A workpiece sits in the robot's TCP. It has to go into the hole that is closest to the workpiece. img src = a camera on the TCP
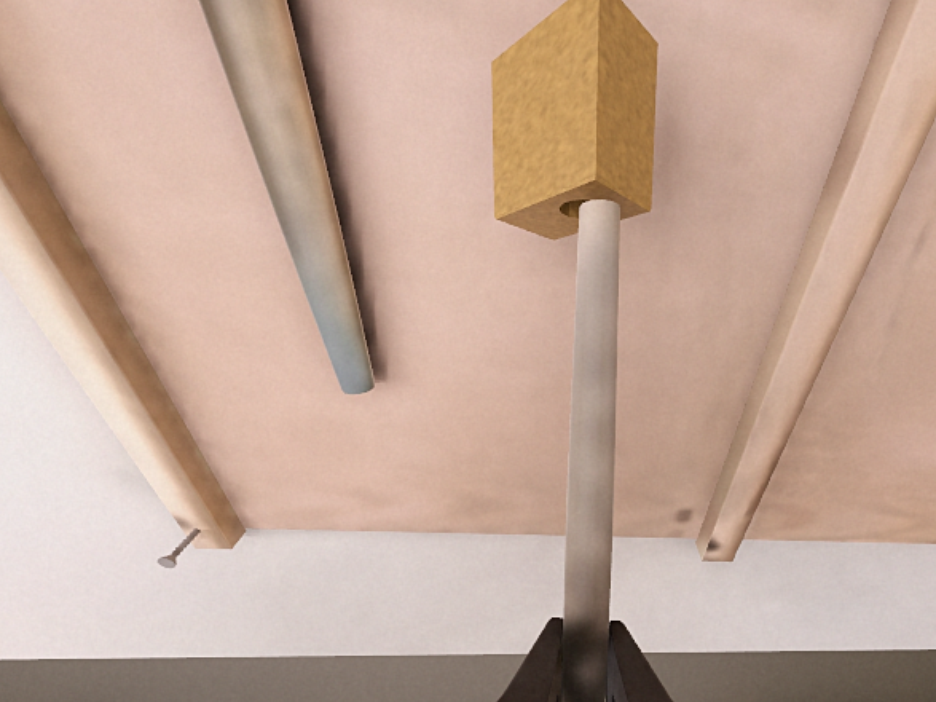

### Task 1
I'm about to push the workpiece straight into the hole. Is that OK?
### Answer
No. Shift the workpiece 3.7 mm left and 8.6 mm away from the camera. Then guide it straight in.

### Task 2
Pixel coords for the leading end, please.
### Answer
[600, 207]

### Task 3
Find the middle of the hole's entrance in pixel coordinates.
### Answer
[581, 209]

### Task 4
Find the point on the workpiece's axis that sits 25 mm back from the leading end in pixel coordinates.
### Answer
[595, 339]

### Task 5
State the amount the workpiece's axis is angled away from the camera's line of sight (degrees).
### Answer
70.2

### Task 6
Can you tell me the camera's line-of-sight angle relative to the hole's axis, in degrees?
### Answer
69.3

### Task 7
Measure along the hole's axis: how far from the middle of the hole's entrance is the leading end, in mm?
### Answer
3.0 mm

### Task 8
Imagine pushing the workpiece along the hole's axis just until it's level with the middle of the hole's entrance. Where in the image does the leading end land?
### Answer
[600, 191]
